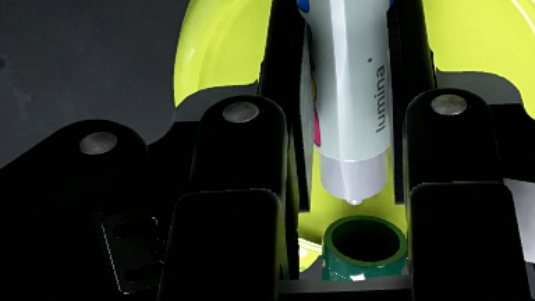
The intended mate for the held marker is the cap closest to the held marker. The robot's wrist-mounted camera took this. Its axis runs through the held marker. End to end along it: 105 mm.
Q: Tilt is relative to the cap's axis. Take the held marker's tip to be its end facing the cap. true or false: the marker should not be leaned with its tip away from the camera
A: true
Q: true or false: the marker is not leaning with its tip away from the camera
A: false
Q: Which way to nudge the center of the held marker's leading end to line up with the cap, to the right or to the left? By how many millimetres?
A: right, 3.2 mm
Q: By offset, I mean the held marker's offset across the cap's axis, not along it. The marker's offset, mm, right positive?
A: -3.2 mm
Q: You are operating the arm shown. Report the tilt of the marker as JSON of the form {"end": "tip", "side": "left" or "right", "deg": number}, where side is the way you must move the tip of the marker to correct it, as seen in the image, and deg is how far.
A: {"end": "tip", "side": "left", "deg": 6.8}
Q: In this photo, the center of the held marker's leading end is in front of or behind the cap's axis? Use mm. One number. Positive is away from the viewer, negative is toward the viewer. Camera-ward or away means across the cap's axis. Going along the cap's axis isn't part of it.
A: -3.4
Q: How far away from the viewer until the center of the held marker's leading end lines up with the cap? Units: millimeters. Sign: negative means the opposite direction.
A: 3.4
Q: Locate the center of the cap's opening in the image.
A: (365, 240)
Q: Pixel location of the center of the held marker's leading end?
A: (355, 201)
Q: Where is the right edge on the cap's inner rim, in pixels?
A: (400, 244)
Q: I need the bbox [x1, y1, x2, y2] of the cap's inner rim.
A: [331, 219, 399, 261]
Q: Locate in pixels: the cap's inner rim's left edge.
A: (331, 235)
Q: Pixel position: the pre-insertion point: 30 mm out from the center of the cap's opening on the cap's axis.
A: (381, 119)
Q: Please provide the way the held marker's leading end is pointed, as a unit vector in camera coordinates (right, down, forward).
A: [0.02, 0.72, 0.69]
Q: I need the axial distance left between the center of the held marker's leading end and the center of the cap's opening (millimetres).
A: 11.9 mm
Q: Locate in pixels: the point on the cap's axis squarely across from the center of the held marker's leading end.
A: (371, 194)
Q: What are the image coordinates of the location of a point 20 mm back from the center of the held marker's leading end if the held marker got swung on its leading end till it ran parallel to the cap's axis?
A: (365, 117)
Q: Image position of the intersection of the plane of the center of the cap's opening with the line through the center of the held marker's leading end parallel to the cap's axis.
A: (349, 247)
